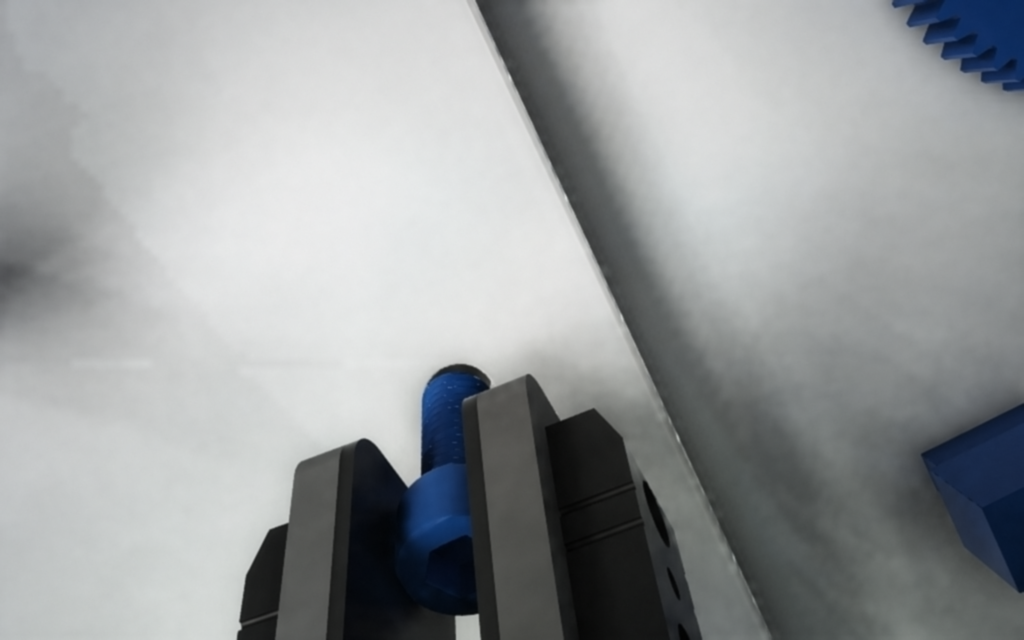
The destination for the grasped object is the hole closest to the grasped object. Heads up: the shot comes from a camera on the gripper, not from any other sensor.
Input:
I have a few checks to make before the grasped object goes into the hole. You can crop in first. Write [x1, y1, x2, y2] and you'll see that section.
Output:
[240, 230, 610, 600]
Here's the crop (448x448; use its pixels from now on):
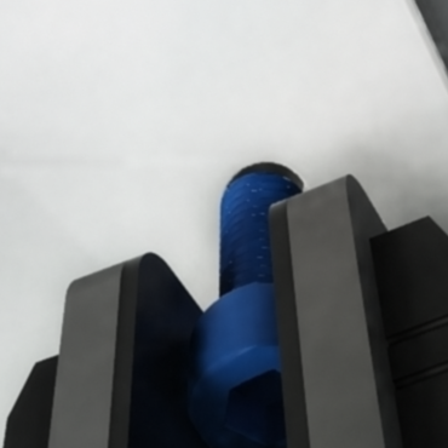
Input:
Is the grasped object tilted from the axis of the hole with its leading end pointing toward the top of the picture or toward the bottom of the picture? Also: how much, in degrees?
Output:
up, 20.7°
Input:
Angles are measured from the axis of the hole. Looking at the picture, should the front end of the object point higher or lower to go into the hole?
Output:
lower
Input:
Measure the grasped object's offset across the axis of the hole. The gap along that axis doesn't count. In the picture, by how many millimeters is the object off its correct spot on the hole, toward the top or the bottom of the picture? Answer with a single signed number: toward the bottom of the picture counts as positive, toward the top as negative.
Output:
-3 mm
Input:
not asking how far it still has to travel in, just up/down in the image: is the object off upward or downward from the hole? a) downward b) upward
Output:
b
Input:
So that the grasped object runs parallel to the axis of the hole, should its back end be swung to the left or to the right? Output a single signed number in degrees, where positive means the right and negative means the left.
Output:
-0.5
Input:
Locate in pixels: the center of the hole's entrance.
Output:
(266, 205)
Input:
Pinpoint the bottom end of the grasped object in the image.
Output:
(263, 205)
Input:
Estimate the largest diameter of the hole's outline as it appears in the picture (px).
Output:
87 px
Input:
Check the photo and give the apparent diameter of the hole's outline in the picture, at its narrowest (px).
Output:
84 px
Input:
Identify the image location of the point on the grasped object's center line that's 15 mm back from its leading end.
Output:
(266, 303)
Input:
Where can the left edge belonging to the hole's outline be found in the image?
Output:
(222, 205)
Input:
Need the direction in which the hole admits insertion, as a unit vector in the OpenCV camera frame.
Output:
[-0.05, -0.17, 0.98]
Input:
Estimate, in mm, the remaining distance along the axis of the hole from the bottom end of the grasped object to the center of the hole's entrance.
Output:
Can't tell exactly when looking along the axis: roughly 6 to 22 mm. A look from the side would help.
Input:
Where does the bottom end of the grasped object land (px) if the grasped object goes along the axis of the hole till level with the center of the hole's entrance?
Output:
(262, 176)
